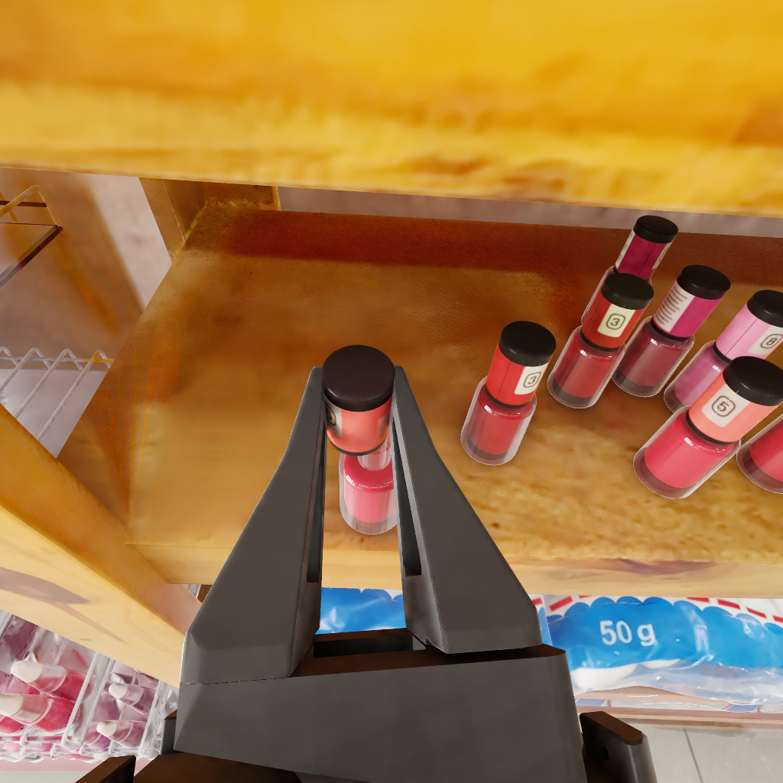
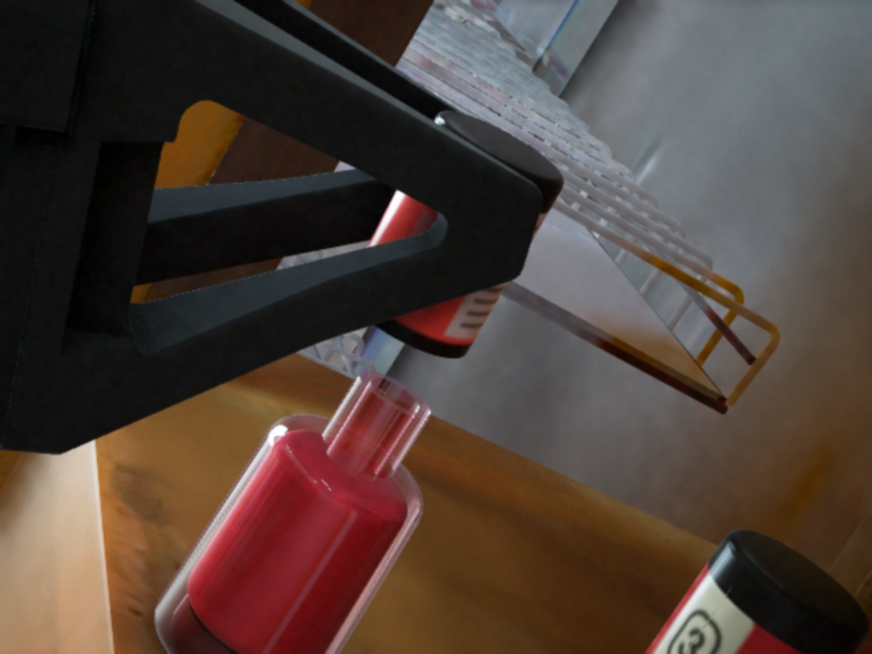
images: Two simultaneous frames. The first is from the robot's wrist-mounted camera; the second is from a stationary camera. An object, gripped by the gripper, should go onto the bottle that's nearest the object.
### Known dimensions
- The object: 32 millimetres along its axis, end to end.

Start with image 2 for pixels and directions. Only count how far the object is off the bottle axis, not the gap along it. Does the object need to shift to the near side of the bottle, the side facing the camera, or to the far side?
near
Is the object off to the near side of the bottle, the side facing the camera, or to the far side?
far
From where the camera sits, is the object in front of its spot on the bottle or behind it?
behind
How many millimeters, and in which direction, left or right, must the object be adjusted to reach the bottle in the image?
5 mm, right
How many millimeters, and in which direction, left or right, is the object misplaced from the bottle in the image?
5 mm, left
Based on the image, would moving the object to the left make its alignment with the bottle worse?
Yes
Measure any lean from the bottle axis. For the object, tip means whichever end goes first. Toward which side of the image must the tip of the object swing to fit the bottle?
Left
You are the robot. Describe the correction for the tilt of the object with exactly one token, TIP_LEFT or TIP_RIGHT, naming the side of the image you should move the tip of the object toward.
TIP_LEFT
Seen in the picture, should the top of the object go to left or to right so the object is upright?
right
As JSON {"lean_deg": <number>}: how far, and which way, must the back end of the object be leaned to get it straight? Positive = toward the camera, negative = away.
{"lean_deg": -3}
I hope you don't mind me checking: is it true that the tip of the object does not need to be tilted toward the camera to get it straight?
No
